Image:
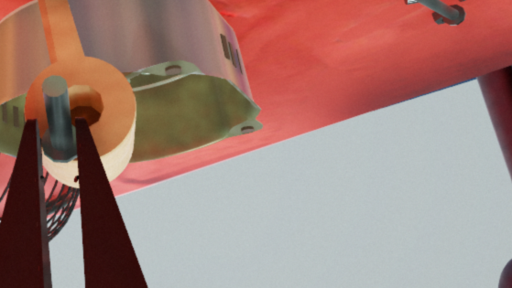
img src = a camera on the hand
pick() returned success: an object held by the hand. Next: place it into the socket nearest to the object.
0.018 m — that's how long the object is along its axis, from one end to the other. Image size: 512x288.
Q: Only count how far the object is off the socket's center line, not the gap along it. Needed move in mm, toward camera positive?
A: -9.5 mm
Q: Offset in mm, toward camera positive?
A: 9.5 mm
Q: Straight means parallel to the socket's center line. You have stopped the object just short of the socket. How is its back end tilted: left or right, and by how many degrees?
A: Right, 3°
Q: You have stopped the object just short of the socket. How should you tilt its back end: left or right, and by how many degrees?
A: Left, 3°
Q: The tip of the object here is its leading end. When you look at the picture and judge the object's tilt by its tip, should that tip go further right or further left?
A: The tip should go further right.
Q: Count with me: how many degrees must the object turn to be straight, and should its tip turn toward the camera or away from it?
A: 10 degrees, away from the camera.
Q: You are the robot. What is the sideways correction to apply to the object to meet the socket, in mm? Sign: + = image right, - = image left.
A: +4.0 mm
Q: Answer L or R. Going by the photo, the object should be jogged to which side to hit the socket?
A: R
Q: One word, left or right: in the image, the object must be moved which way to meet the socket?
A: right
